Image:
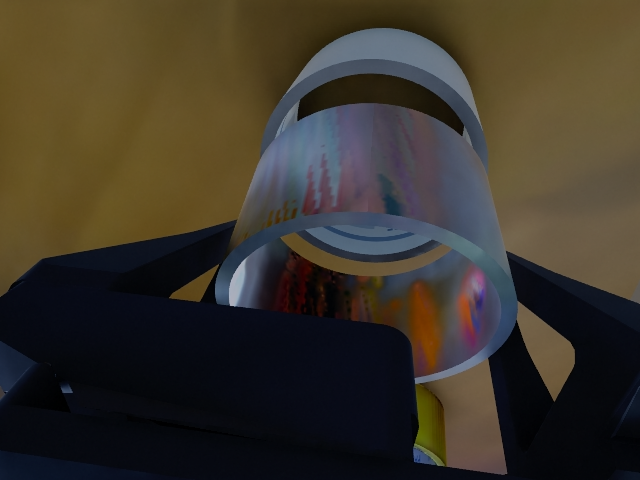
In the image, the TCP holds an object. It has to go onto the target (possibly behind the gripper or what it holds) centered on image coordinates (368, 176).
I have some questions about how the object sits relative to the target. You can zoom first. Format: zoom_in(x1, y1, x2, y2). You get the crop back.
zoom_in(130, 0, 510, 380)
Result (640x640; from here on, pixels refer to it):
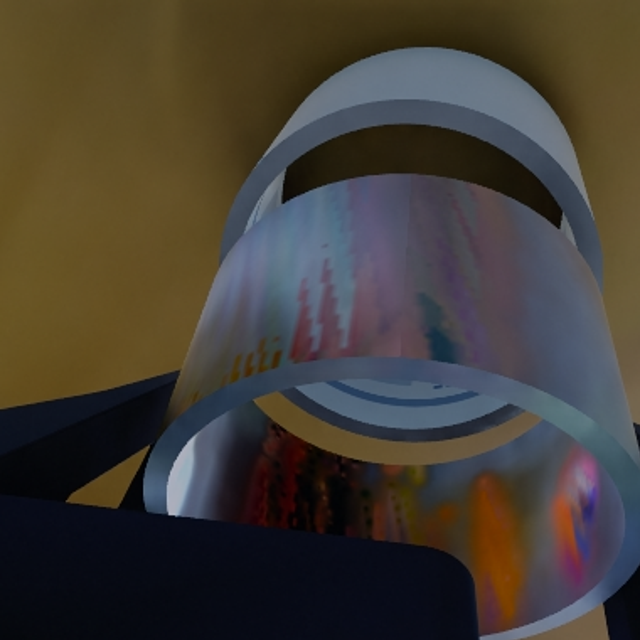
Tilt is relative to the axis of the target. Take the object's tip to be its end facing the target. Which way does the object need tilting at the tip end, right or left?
Right
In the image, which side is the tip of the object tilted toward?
Left
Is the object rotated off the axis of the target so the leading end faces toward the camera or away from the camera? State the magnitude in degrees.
8 degrees toward
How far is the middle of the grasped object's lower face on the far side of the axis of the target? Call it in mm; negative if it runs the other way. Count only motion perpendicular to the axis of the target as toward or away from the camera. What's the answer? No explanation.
6.1
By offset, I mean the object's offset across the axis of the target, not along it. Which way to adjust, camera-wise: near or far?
Near.
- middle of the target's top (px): [402, 297]
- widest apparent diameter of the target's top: 384 px
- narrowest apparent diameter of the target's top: 341 px
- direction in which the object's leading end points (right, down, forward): [0.12, -0.72, 0.68]
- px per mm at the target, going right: 4.5
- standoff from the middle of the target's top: 13.4 mm
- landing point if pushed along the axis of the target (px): [404, 321]
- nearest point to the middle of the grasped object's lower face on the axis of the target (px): [396, 328]
